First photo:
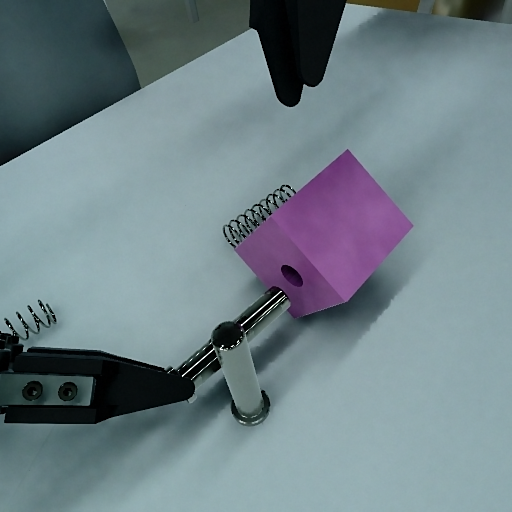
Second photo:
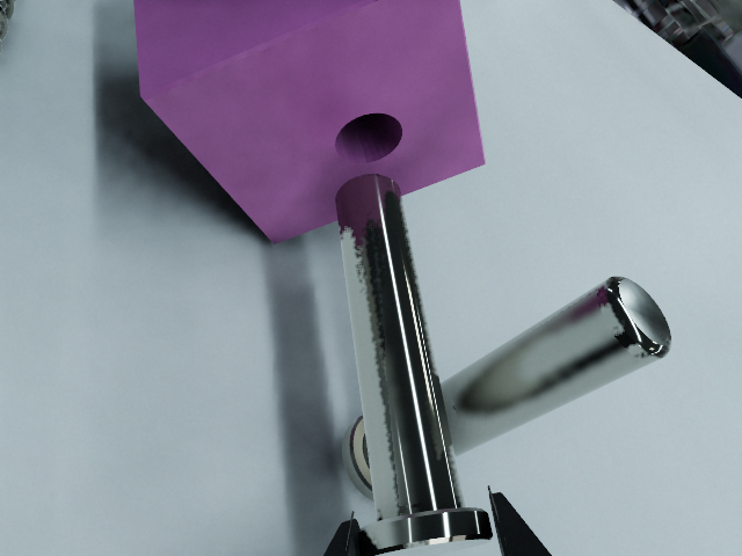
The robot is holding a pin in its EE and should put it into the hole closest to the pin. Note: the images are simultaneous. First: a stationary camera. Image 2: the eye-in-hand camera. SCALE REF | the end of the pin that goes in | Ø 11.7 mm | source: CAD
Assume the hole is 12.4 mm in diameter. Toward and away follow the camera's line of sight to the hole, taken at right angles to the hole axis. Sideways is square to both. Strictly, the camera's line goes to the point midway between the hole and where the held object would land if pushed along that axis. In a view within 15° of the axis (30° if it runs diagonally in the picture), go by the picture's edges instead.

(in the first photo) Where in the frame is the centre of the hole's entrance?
(291, 275)
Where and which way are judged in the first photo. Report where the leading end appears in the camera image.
(282, 295)
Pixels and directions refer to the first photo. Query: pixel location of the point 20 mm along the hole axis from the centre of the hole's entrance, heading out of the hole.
(261, 305)
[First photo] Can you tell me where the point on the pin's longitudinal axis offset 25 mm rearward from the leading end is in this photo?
(240, 332)
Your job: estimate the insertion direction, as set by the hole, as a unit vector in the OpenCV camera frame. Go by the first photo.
[0.66, -0.60, 0.45]
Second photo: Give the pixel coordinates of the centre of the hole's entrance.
(369, 139)
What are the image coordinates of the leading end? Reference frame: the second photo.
(367, 192)
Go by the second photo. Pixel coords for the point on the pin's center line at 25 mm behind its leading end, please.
(388, 316)
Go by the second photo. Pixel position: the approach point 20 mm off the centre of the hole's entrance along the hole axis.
(398, 229)
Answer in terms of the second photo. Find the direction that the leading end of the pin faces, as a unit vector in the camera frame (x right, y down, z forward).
[-0.13, -0.85, 0.51]
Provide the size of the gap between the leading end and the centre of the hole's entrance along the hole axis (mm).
8.1 mm
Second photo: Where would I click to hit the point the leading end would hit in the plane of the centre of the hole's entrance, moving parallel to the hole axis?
(356, 158)
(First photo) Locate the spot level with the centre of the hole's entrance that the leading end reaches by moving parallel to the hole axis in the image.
(293, 283)
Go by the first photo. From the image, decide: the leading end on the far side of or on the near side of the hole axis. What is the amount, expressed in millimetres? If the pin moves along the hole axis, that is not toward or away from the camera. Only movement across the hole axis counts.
far side, 4.0 mm
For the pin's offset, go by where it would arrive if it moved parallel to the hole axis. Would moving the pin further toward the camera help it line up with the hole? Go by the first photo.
Yes
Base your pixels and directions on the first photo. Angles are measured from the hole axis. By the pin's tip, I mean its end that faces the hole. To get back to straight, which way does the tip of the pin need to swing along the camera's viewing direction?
Away from the camera
